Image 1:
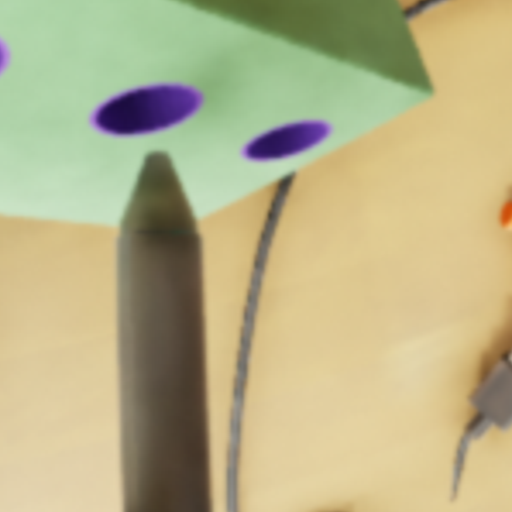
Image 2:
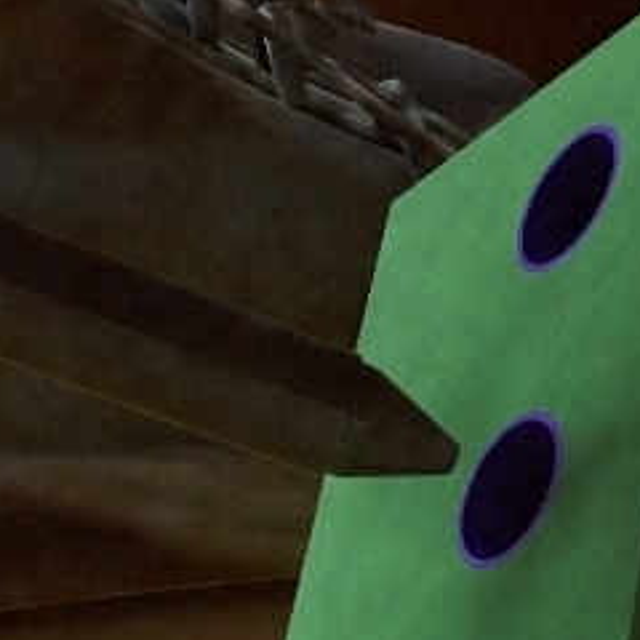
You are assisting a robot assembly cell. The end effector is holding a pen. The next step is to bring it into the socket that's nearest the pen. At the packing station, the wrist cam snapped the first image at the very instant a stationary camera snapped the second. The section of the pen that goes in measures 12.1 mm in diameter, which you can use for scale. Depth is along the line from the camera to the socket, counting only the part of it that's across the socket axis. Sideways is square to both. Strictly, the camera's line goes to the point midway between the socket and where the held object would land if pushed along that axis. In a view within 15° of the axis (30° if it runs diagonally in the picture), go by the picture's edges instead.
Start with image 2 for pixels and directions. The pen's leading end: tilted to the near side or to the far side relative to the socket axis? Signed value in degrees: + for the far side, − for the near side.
-13.5
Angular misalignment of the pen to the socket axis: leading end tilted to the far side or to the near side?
Near side
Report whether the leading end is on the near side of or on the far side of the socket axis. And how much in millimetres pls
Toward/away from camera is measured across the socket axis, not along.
0 mm
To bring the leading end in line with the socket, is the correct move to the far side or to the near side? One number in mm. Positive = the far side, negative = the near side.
0
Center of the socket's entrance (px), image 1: (146, 111)
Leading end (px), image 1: (157, 150)
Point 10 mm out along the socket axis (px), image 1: (161, 174)
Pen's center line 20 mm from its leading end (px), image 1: (160, 292)
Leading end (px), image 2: (458, 461)
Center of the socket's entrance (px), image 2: (507, 489)
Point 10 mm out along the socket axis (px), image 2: (426, 448)
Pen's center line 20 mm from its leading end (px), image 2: (263, 387)
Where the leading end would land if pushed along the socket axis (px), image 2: (509, 487)
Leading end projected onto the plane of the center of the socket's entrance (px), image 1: (148, 110)
